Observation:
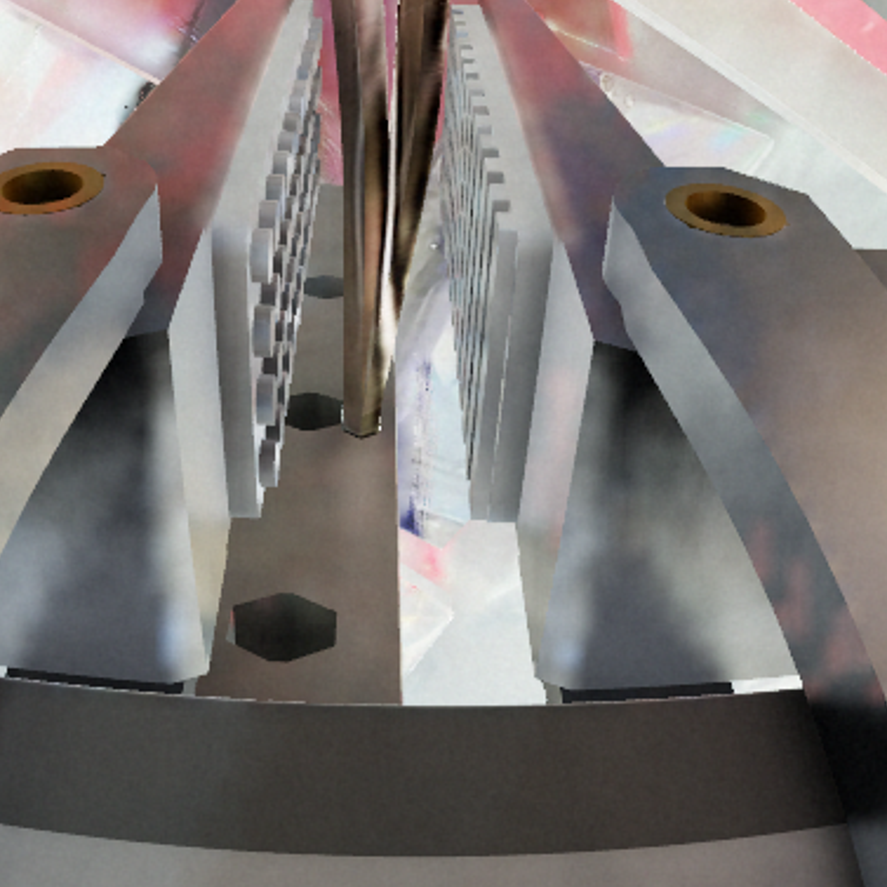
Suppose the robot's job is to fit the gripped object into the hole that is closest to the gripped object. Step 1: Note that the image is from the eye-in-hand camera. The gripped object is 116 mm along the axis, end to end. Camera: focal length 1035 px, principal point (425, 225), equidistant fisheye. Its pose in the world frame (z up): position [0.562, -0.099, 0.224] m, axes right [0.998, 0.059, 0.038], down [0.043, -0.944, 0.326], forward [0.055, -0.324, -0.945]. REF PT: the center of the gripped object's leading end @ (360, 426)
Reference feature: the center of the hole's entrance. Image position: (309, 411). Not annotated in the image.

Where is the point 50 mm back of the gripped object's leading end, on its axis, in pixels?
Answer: (387, 49)

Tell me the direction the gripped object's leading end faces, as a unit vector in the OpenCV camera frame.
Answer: [-0.09, 0.87, 0.49]

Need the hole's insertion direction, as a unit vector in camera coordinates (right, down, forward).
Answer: [-0.06, 0.94, 0.32]

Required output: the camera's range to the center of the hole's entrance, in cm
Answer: 13.8 cm

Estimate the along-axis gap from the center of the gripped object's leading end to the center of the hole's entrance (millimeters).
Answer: 1.3 mm

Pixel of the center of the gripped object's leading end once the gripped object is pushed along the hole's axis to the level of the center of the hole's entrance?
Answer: (360, 434)

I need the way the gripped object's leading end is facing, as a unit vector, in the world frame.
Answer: [-0.02, -0.98, -0.18]

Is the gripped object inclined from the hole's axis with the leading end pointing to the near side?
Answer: No

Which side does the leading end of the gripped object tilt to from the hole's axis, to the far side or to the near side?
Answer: Far side

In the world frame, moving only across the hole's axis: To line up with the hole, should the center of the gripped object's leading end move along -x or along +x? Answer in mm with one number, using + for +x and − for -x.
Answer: -6.8

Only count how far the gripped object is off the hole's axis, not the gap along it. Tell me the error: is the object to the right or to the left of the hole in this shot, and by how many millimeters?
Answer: To the right, 6.6 millimeters

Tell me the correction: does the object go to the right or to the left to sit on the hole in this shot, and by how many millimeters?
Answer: To the left, 6.6 millimeters

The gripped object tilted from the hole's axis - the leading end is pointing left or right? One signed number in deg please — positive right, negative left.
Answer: -1

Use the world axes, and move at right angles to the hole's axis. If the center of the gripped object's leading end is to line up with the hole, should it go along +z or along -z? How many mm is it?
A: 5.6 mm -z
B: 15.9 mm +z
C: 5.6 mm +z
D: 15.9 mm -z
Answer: A

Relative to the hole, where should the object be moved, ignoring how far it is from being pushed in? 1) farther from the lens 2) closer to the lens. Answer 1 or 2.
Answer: 1

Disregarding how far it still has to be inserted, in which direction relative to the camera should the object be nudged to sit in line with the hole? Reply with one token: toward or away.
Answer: away
